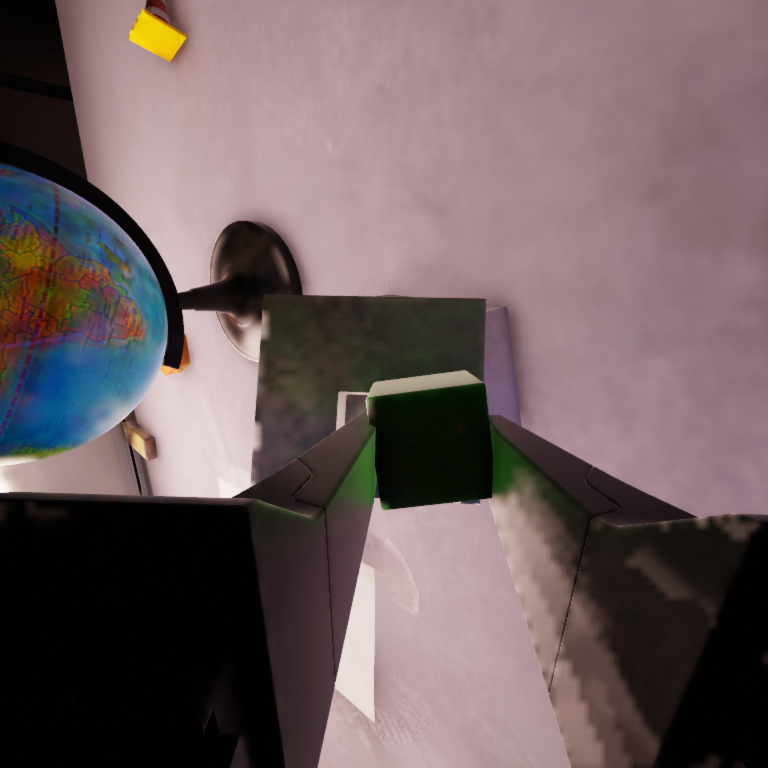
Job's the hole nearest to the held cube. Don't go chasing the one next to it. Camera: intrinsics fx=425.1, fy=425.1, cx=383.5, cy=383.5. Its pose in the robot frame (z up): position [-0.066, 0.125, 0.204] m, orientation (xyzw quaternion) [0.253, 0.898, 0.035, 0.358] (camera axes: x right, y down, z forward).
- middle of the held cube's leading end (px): (425, 421)
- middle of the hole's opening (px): (374, 431)
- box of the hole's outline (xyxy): [333, 391, 414, 472]
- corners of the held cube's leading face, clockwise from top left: (372, 381), (466, 369), (477, 461), (385, 471)
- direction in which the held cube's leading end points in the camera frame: [0.04, -0.14, 0.99]

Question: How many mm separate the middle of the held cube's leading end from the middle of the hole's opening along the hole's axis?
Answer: Hard to tell when looking along the axis: probably 25 to 41 mm. A side view would help.
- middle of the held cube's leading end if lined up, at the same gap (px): (362, 434)
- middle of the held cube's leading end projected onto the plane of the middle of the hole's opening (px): (425, 421)

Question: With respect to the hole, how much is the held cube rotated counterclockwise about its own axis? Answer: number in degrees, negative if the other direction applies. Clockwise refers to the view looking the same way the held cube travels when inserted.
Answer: 9.6

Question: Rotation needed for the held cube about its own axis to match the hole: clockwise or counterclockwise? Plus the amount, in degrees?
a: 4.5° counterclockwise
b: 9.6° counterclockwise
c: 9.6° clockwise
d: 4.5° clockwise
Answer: c

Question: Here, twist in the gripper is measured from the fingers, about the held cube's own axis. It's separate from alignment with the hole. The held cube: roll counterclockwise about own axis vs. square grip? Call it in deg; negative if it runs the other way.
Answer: 8.6

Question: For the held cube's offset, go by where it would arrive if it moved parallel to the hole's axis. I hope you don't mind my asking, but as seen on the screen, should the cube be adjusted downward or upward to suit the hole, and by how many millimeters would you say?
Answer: Downward, 3.6 mm

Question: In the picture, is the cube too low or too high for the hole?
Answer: It's too high in the picture.

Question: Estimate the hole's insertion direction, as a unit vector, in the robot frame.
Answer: [0.63, 0.00, -0.77]

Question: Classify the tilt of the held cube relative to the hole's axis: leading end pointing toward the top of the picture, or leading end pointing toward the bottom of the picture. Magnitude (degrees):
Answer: up, 12.9°

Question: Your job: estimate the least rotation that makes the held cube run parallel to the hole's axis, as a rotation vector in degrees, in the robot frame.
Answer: [10, -3, 8]

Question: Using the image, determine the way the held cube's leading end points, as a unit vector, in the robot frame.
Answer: [0.57, -0.22, -0.79]

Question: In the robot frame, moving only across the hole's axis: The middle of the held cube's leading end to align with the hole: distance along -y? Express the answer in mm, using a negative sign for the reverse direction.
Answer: 5.7
